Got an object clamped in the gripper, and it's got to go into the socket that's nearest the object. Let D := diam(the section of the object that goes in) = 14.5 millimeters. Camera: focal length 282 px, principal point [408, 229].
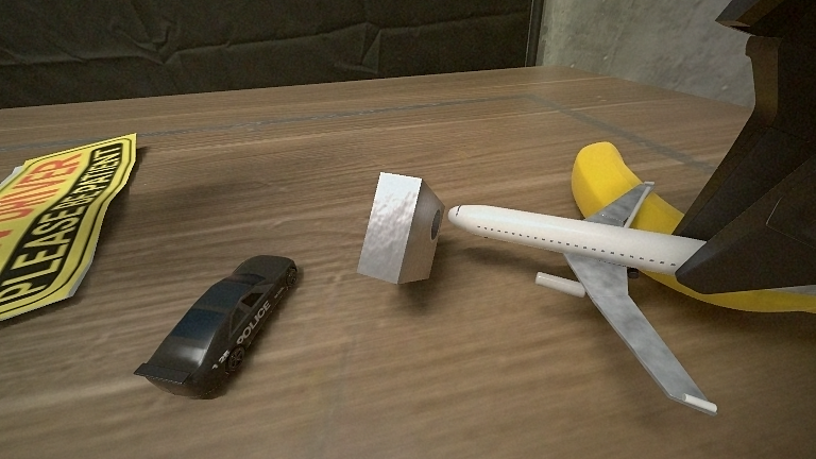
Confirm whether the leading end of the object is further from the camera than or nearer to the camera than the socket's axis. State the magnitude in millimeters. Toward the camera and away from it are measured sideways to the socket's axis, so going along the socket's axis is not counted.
Unclear from this view: somewhere between 1 mm nearer and 10 mm further. I'd look again from closer, or from another side.

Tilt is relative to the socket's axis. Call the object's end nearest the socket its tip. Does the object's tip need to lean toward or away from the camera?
It needs to lean toward the camera.

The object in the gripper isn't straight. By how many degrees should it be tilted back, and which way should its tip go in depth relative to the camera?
6°, tip toward the camera

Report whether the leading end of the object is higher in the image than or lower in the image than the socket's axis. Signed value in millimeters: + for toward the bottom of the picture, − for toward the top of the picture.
-7

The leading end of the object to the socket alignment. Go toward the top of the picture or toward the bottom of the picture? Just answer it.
down
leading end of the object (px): [447, 214]
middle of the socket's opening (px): [435, 224]
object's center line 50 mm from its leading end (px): [551, 233]
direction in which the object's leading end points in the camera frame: [-0.89, -0.20, 0.40]
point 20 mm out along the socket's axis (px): [475, 232]
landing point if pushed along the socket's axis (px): [441, 212]
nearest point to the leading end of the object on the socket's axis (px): [442, 226]
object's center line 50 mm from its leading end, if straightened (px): [550, 233]
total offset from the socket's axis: 9 mm
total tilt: 6 degrees
